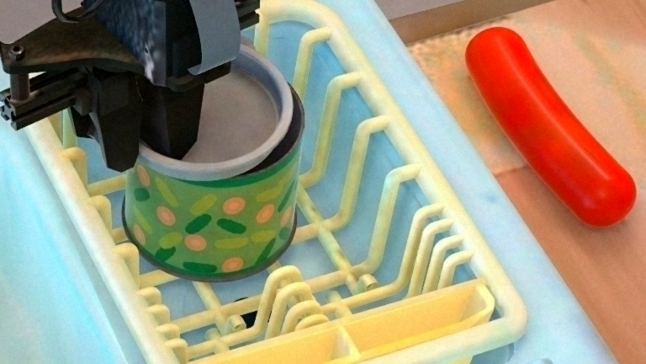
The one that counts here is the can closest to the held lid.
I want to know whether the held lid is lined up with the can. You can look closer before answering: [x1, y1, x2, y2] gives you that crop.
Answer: [0, 0, 330, 330]
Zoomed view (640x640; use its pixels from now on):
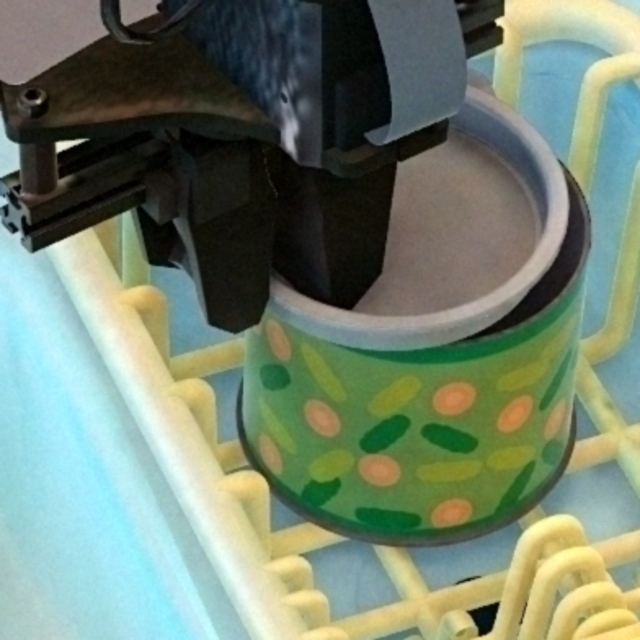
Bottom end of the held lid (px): [386, 233]
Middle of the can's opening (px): [421, 223]
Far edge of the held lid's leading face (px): [395, 119]
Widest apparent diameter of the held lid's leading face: 318 px
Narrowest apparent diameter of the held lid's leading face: 231 px
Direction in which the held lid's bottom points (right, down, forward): [-0.09, 0.66, 0.74]
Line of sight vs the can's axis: 44.7°
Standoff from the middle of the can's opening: 5.2 mm
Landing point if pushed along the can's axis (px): [385, 253]
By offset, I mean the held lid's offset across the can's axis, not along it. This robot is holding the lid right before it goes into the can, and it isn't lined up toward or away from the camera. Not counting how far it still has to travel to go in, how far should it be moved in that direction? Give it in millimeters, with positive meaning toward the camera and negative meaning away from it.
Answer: -8.4 mm
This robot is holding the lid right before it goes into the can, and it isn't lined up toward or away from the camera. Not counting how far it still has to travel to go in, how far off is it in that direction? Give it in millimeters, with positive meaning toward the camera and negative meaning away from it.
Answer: +8.4 mm
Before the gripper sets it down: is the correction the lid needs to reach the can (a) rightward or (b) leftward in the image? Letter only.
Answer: a
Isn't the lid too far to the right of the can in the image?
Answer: No
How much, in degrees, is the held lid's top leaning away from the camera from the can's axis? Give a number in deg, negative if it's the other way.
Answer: -1.5
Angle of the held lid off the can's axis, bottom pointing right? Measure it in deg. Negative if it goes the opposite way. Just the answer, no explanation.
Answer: 0.0
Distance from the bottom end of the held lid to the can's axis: 10.5 mm
